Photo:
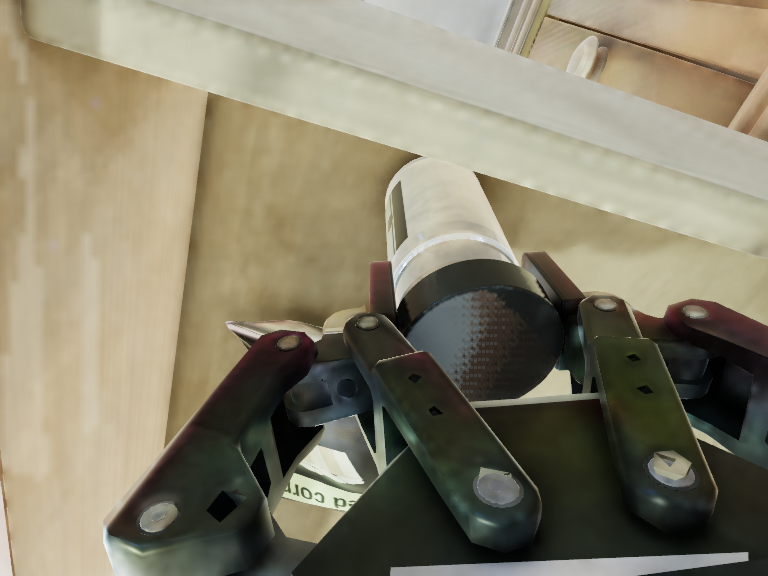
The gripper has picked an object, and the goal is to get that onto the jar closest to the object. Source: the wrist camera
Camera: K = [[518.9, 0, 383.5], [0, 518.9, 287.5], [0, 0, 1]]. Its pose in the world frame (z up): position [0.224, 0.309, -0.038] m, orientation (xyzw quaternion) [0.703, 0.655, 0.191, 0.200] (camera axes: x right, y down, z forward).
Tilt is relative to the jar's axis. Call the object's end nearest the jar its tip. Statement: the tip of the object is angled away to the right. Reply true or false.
false

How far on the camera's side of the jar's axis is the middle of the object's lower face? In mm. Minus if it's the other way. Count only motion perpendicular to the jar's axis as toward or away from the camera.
2.4

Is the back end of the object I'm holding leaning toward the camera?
No.

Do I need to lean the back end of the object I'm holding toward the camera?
Yes.

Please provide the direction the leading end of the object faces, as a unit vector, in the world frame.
[-0.06, -0.08, -1.00]

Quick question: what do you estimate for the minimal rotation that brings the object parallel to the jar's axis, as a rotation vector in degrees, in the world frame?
[4, -3, 0]

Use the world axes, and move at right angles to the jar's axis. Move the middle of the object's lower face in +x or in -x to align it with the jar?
+x

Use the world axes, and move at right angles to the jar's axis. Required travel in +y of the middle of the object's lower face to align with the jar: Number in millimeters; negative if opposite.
-1.1

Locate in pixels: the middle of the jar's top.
(462, 317)

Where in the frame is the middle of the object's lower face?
(470, 325)

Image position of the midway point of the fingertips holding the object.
(453, 281)

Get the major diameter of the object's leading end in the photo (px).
160

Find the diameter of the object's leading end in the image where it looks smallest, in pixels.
119

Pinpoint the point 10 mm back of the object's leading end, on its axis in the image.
(478, 349)

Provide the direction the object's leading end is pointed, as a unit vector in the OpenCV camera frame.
[-0.09, -0.58, 0.81]

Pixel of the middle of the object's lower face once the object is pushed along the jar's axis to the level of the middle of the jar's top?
(466, 309)
